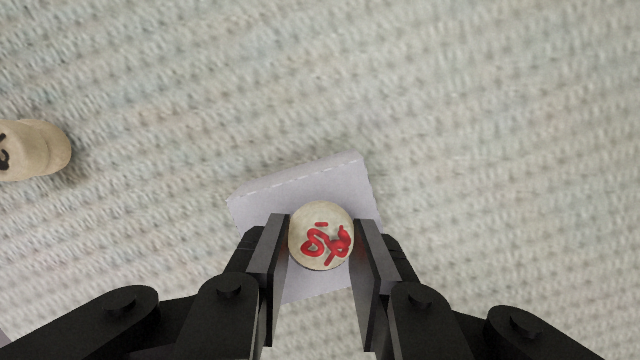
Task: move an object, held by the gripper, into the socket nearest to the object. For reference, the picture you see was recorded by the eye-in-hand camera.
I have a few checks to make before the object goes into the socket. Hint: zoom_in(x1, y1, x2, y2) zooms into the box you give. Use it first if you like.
zoom_in(250, 150, 410, 310)
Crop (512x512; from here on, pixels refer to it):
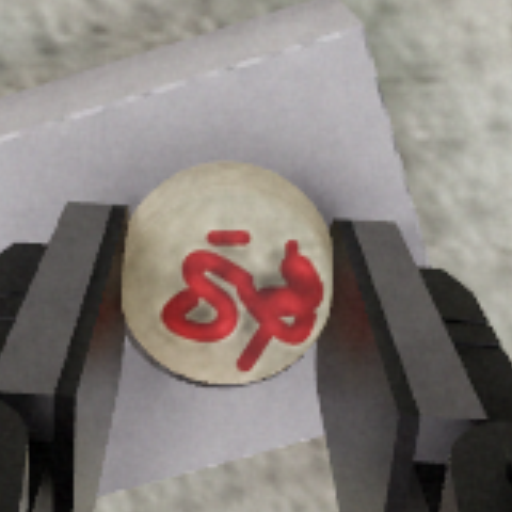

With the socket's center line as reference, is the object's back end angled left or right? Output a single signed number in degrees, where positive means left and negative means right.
0

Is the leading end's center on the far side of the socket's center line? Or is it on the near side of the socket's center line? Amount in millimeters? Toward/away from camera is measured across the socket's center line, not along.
6.0 mm to the near side

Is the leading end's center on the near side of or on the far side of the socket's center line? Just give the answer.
Near side

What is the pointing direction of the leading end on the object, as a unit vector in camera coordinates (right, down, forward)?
[0.00, -0.24, 0.97]

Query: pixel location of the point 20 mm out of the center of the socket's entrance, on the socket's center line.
(222, 379)

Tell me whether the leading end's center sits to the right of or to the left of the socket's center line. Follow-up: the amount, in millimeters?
0.5 mm right

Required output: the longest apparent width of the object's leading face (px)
197

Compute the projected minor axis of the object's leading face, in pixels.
182

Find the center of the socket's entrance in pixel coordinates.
(222, 290)

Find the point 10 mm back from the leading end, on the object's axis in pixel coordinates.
(226, 289)

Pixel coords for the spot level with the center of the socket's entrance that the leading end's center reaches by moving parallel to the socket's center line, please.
(226, 245)

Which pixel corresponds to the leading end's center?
(226, 251)

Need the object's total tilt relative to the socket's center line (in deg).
0

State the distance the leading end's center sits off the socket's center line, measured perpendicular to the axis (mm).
6.0
